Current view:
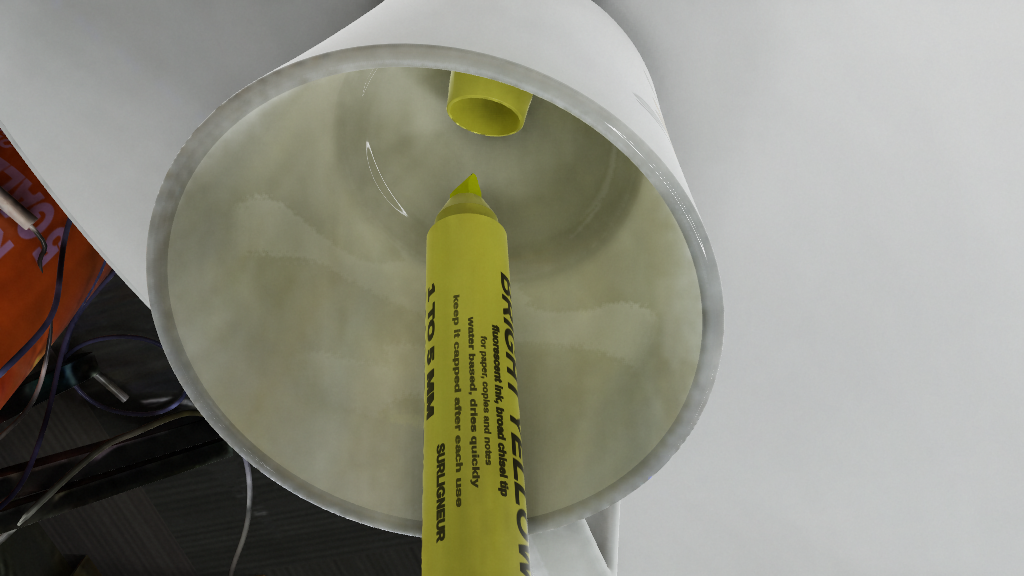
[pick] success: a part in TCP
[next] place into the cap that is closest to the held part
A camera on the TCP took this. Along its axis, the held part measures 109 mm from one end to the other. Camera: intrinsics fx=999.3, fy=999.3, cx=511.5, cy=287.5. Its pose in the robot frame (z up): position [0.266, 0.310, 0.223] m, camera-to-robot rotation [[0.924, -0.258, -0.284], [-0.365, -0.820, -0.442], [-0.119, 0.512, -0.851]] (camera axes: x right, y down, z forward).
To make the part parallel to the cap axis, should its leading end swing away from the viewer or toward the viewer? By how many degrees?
toward, 17.6 degrees
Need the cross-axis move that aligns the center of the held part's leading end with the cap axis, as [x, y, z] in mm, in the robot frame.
[4.0, 3.9, 4.3]
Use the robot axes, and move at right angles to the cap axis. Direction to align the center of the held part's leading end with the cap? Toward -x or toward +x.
+x
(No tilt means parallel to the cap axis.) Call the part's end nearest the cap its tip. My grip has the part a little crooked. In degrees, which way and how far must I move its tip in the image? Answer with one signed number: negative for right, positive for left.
-10.5°
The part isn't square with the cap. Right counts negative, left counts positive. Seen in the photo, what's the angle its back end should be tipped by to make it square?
10.5°
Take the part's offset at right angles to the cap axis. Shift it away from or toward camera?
Toward
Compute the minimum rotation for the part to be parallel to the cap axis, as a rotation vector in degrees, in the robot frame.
[9, -16, -8]
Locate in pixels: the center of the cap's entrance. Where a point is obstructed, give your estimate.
(484, 117)
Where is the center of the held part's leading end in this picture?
(467, 177)
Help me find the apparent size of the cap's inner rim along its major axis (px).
72 px
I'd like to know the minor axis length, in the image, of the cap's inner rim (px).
35 px
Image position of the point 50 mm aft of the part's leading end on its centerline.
(473, 387)
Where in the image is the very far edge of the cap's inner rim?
(481, 133)
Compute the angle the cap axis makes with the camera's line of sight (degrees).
61.2 degrees
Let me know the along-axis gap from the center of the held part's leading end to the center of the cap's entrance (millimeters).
10.9 mm
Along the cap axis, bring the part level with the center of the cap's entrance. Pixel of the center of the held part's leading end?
(477, 132)
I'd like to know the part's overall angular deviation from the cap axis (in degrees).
20.4 degrees
